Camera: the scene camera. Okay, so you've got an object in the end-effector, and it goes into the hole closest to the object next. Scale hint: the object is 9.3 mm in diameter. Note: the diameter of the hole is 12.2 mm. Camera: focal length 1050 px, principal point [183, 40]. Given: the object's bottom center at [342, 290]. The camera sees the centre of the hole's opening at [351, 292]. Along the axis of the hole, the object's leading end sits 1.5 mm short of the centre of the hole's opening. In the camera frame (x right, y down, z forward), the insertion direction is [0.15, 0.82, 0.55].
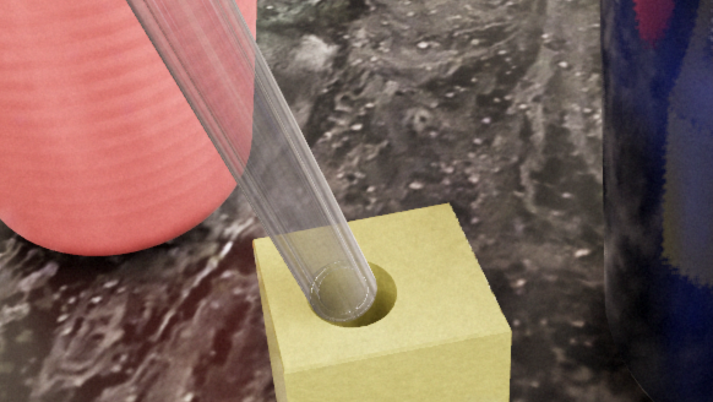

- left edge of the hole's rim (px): [305, 294]
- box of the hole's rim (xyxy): [305, 259, 396, 327]
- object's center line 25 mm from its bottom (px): [284, 186]
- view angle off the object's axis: 33°
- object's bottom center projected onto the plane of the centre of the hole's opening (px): [343, 298]
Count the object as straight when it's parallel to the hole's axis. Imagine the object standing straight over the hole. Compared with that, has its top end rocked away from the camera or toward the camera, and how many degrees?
Toward the camera, 12 degrees.
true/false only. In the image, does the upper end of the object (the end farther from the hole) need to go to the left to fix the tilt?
false
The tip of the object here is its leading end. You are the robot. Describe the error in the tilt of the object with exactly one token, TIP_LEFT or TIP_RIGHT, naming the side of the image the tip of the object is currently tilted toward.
TIP_RIGHT
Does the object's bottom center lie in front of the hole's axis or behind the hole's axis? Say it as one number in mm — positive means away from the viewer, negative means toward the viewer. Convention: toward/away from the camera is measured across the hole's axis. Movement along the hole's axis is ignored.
-1
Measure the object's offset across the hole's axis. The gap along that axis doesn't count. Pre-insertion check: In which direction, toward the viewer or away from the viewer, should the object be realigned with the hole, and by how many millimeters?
Away from the viewer, 1 mm
